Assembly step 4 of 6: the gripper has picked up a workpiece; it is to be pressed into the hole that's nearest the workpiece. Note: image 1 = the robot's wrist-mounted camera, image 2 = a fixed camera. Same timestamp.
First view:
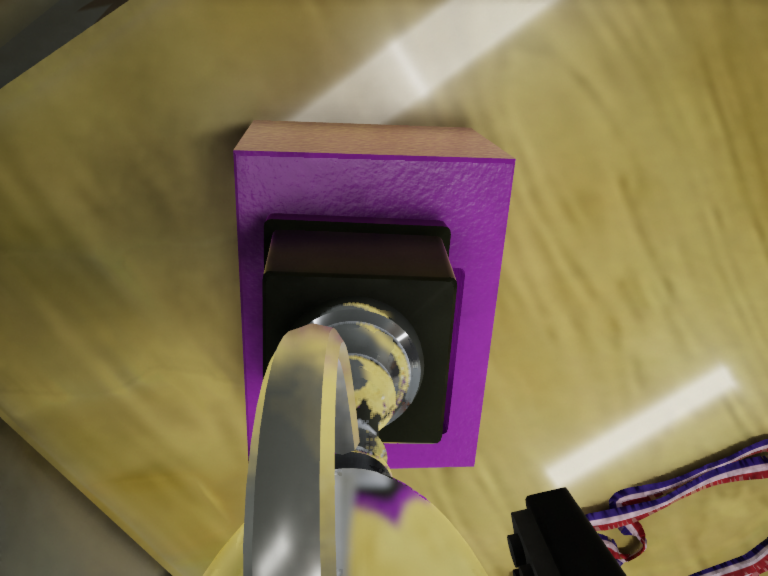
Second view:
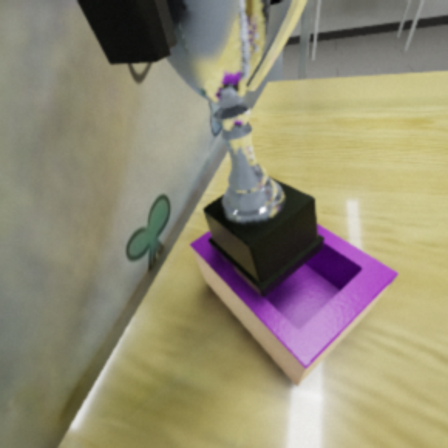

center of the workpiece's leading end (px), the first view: (353, 309)
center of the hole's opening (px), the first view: (368, 356)
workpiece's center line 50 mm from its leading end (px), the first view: (359, 396)
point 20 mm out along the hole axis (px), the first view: (374, 394)
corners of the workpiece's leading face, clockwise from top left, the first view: (267, 212), (446, 220), (430, 394), (267, 391)
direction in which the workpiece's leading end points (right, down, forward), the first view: [-0.07, -0.31, 0.95]
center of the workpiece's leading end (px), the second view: (263, 247)
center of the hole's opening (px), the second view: (291, 264)
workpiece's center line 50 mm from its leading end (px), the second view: (250, 177)
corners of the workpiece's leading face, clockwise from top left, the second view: (210, 247), (263, 209), (324, 246), (263, 298)
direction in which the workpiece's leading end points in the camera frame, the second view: [0.24, 0.64, 0.73]
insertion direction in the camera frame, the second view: [0.16, 0.61, 0.78]
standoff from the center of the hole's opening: 5.4 mm
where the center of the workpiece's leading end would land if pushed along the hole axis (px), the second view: (263, 252)
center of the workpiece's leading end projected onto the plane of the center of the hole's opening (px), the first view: (352, 300)
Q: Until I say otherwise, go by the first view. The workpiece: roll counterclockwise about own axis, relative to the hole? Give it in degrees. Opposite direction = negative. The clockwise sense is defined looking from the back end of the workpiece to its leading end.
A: -1
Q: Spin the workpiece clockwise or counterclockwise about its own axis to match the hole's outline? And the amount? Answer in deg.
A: counterclockwise, 1°
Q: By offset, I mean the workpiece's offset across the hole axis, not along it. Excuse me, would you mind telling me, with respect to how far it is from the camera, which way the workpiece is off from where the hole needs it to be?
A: Too near the camera
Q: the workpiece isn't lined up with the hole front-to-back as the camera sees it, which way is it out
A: forward, toward the camera
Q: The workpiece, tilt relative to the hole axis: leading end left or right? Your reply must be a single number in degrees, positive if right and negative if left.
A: 1
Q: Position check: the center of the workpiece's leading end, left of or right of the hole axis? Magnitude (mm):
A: left, 2.4 mm
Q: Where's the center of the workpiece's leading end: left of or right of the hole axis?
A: left
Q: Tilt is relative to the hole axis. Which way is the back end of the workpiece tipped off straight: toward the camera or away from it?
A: The back end is tipped toward the camera.
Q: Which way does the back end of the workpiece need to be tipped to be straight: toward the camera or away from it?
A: The back end needs to be tipped away from the camera.
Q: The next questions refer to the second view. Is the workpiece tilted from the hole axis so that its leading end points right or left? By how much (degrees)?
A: right, 5°
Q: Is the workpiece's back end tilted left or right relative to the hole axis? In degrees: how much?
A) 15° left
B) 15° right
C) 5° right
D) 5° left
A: D
